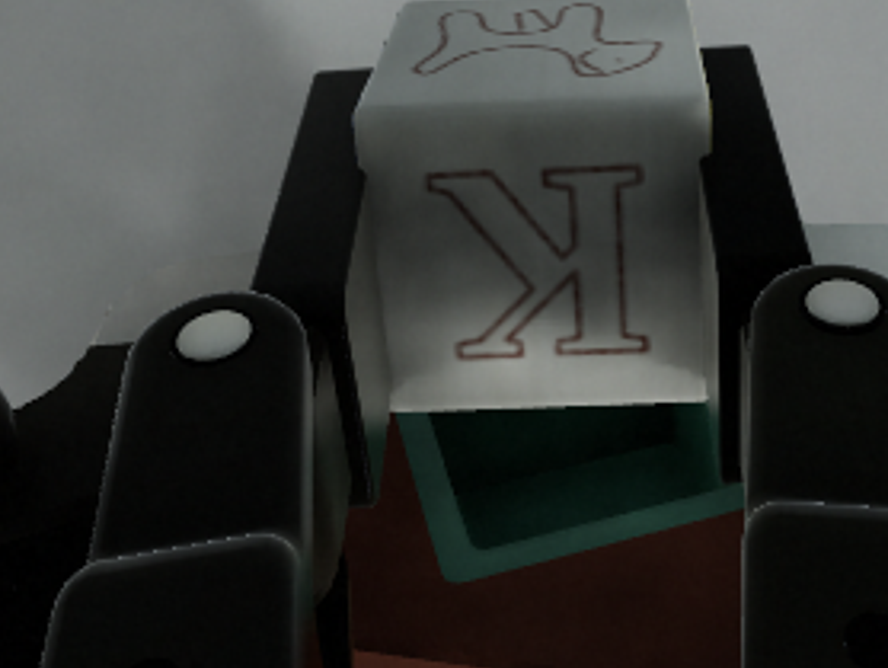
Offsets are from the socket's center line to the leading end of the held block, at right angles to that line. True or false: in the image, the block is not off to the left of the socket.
False
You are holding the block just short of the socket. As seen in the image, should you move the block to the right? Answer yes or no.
Yes
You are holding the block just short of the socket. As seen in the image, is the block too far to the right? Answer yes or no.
No
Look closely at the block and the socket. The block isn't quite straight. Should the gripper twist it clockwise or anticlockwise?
anticlockwise
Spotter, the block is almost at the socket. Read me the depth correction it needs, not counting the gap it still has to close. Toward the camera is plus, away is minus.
-3 mm
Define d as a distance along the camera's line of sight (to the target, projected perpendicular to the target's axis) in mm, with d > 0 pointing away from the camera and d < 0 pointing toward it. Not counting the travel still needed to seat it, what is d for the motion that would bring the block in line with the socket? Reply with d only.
3
